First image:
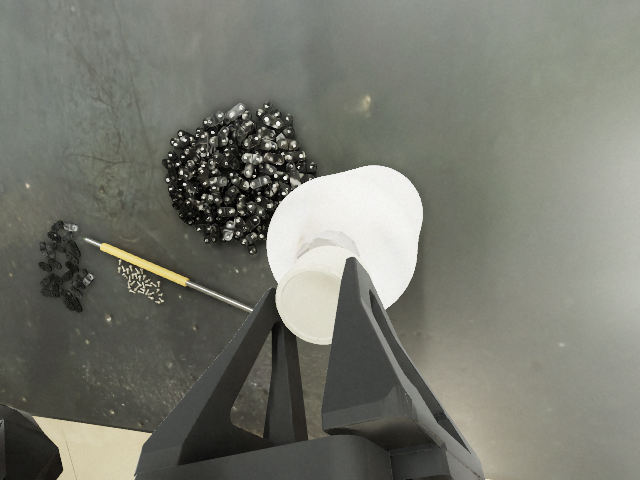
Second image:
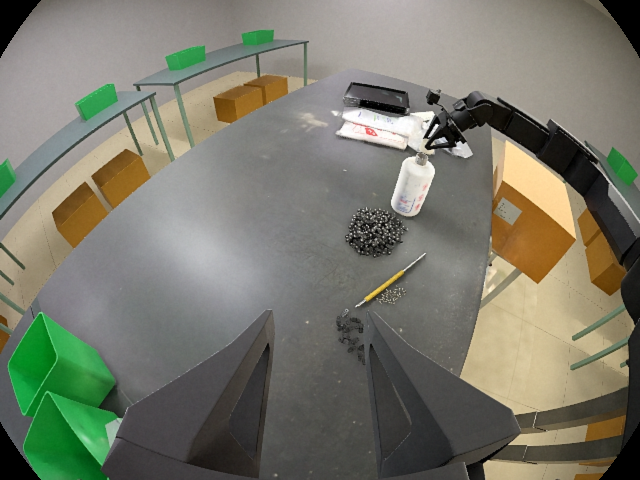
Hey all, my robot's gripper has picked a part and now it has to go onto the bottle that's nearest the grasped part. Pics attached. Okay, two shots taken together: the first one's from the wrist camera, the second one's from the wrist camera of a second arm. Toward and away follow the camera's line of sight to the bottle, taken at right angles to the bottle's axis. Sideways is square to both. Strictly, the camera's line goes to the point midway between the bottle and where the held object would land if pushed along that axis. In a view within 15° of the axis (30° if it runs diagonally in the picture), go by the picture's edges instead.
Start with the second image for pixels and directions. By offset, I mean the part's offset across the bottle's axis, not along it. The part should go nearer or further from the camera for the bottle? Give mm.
Nearer, 8.4 mm.

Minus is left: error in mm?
4.6 mm

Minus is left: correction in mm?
-4.6 mm

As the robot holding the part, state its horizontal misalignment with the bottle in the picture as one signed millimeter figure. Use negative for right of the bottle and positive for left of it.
-4.6 mm
